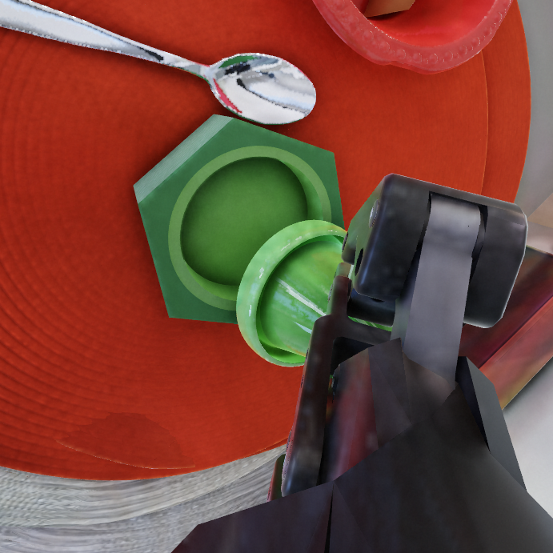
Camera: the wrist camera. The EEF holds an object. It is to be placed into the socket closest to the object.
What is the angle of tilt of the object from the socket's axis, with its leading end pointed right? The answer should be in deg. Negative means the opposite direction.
-9
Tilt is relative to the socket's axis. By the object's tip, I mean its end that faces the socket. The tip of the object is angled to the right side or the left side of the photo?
It is angled to the left side.
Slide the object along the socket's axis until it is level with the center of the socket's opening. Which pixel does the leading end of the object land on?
(292, 279)
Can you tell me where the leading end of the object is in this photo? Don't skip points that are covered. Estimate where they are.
(301, 288)
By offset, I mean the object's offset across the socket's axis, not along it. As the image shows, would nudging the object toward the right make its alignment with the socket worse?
Yes
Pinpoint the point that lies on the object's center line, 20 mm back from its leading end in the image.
(325, 306)
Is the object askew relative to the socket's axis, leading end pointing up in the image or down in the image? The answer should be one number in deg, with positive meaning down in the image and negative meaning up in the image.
-2
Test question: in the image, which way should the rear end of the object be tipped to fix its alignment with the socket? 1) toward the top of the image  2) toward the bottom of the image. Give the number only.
1
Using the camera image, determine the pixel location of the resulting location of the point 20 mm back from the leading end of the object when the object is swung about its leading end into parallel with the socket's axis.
(319, 306)
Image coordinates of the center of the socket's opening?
(256, 230)
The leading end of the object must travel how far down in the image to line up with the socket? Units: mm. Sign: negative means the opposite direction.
-29.2
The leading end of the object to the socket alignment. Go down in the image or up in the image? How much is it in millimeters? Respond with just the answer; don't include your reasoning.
Up, 29.2 mm
